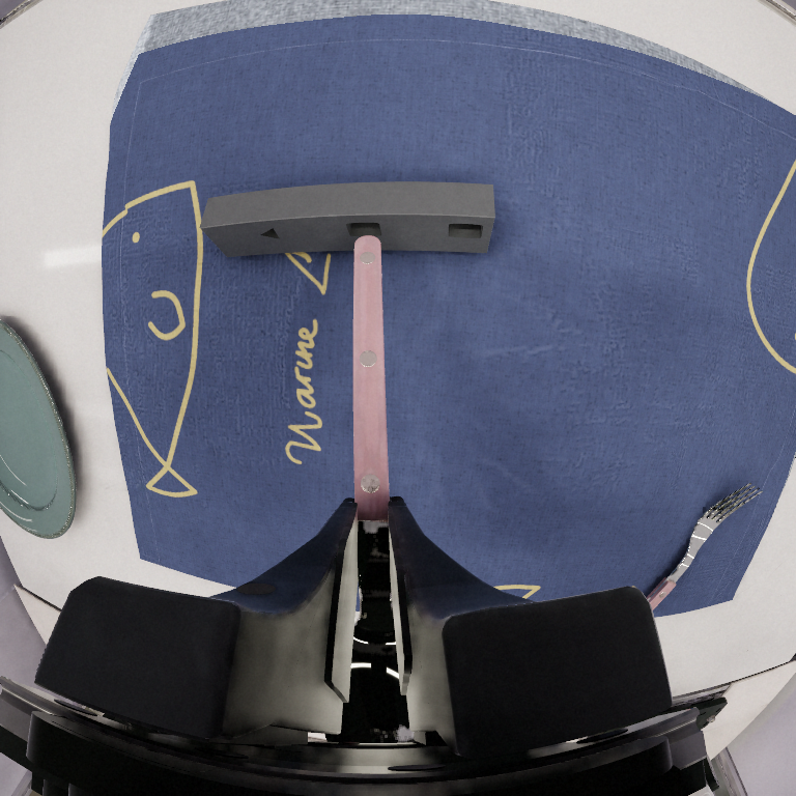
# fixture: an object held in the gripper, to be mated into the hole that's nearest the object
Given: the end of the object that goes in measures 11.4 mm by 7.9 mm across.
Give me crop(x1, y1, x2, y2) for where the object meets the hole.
crop(290, 190, 430, 330)
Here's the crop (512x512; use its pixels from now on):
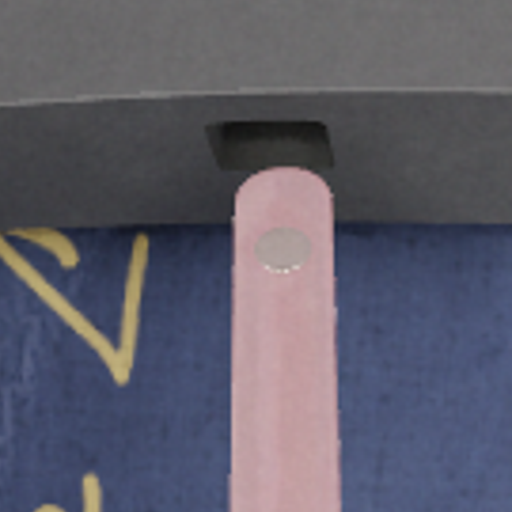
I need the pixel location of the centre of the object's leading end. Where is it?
(284, 184)
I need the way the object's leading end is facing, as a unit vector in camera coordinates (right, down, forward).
[-0.04, -0.95, 0.31]
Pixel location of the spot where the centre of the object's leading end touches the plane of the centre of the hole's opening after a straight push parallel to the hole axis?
(291, 120)
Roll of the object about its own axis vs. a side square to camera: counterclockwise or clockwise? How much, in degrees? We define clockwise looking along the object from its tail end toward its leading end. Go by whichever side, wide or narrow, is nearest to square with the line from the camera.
counterclockwise, 3°
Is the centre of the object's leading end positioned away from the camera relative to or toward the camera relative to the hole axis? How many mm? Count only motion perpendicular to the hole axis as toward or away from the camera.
toward, 6 mm
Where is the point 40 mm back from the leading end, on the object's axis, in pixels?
(285, 470)
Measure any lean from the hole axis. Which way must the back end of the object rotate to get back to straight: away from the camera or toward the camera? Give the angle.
Away from the camera, 9°
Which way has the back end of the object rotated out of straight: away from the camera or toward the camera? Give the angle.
Toward the camera, 9°
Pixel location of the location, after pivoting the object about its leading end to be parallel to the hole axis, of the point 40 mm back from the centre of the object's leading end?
(254, 491)
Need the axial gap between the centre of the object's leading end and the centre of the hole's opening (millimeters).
9 mm
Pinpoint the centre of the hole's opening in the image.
(270, 146)
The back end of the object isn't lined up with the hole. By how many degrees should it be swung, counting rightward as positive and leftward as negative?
-4°
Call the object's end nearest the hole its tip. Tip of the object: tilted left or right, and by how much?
Left by 4°
